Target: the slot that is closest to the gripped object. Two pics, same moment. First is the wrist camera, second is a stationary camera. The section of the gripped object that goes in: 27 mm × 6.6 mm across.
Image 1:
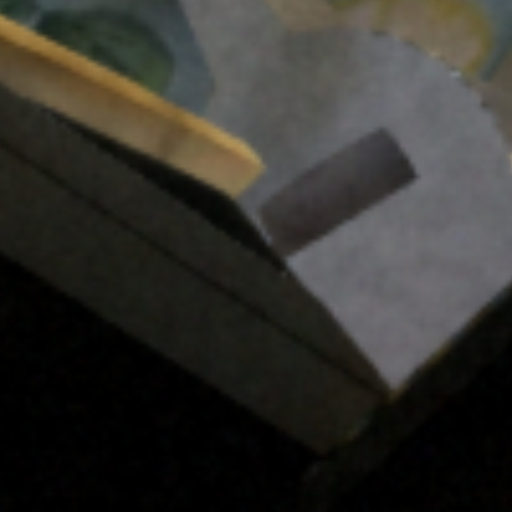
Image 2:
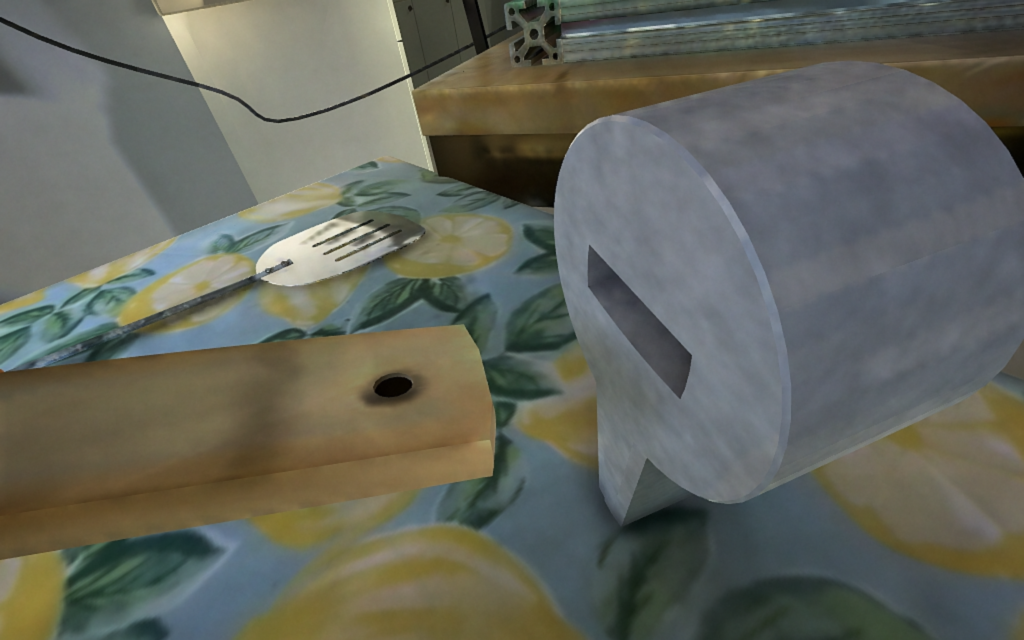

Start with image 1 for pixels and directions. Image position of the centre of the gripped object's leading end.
(207, 199)
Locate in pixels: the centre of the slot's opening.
(330, 192)
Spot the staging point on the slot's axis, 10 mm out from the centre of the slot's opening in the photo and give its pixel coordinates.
(296, 177)
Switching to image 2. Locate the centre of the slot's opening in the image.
(630, 316)
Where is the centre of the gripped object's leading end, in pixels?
(488, 387)
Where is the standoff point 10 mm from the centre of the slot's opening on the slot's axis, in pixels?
(578, 334)
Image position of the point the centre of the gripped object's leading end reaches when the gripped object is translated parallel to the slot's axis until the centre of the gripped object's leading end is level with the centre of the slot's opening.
(662, 324)
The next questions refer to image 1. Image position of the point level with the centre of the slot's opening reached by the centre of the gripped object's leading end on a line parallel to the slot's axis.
(311, 241)
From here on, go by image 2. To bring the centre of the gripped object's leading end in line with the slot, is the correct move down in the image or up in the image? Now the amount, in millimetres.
Up, 3 mm
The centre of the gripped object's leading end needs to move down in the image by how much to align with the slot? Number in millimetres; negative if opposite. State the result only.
-3
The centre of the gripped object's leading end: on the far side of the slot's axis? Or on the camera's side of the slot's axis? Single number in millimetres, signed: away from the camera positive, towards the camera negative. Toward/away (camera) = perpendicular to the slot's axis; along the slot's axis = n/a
-10
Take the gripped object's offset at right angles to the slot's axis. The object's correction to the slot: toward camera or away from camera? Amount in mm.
Away from camera, 10 mm.
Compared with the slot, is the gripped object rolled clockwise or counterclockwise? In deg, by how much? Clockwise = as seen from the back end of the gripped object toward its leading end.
Counterclockwise, 11 deg
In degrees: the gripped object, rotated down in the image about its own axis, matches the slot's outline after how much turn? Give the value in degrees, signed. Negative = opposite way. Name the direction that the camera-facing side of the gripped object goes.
+11
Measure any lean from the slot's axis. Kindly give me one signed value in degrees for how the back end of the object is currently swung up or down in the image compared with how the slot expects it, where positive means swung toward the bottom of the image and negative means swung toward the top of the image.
-12°
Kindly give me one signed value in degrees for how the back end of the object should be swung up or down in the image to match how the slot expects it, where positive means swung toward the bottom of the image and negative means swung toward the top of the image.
+12°
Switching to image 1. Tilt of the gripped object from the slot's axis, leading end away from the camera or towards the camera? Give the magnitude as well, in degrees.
Away, 12 deg
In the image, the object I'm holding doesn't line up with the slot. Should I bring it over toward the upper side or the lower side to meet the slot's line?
upper
